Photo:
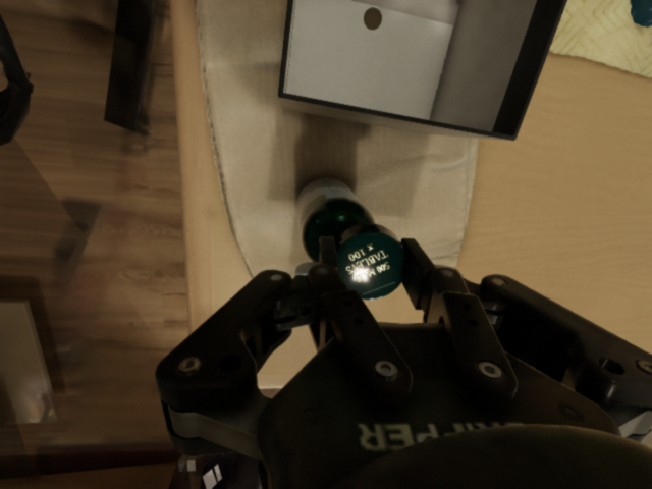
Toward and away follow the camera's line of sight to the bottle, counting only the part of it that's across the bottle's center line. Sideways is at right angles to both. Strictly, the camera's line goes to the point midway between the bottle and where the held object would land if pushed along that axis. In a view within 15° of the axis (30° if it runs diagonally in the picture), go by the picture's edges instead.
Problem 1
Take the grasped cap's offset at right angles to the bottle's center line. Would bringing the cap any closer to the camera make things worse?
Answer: No
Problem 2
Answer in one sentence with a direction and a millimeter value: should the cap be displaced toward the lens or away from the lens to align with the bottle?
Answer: It should be displaced 4.7 mm toward the lens.
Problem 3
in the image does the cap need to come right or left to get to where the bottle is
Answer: left
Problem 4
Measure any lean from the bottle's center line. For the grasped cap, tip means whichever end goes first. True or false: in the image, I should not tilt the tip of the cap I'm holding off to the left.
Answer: False
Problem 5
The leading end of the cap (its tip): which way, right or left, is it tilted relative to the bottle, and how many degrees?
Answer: Right, 7°
